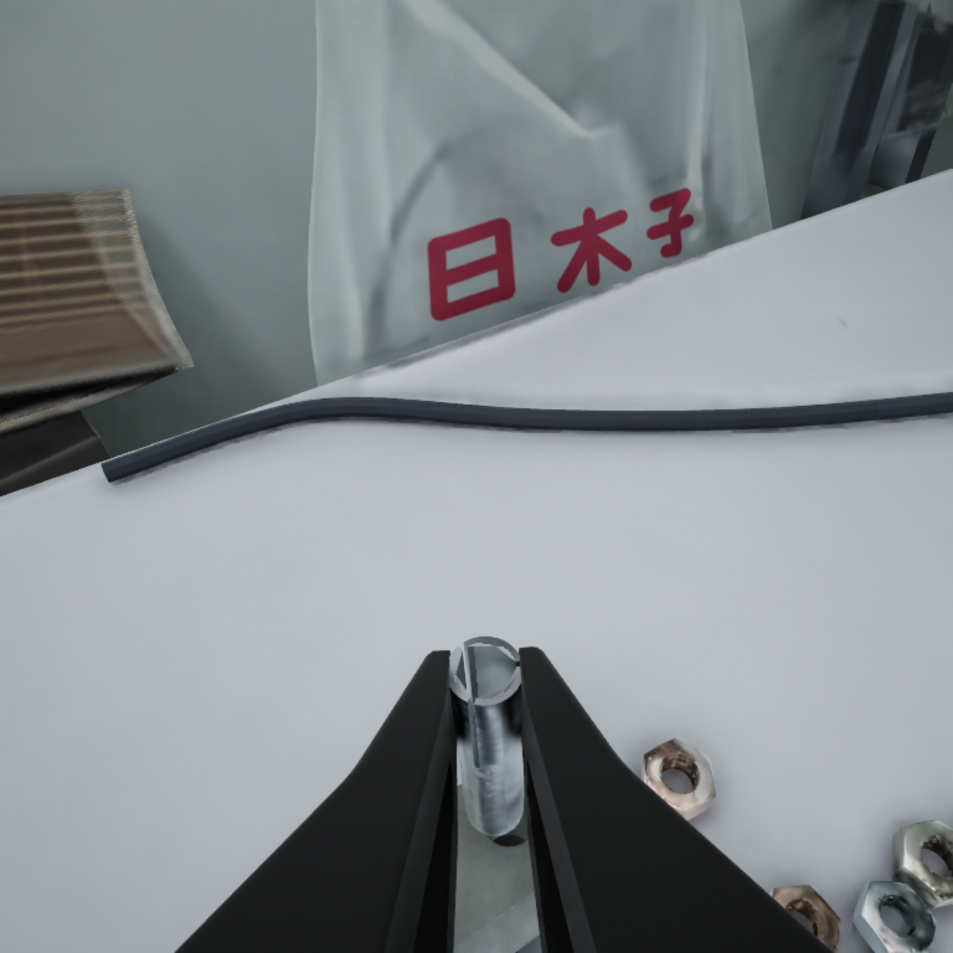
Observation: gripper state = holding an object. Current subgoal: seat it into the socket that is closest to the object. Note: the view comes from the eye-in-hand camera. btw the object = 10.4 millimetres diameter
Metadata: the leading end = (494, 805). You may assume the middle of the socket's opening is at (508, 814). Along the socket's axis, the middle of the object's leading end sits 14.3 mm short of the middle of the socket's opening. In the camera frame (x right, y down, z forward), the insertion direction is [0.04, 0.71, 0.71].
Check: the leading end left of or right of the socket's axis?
Left

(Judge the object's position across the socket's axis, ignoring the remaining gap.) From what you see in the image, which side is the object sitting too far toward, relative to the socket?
The left

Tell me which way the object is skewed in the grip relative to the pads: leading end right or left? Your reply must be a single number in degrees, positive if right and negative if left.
0

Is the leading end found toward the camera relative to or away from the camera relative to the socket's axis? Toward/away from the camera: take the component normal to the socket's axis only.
Toward

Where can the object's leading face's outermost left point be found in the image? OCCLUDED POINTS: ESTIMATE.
(465, 806)

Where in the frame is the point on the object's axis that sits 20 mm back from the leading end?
(491, 756)

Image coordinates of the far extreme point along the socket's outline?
(506, 784)

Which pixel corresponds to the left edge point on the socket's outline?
(478, 815)

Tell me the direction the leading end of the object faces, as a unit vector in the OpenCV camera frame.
[0.05, 0.71, 0.71]

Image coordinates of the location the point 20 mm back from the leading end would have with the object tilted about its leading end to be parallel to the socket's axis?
(491, 757)

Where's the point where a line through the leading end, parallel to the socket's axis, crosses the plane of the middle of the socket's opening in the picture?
(496, 834)
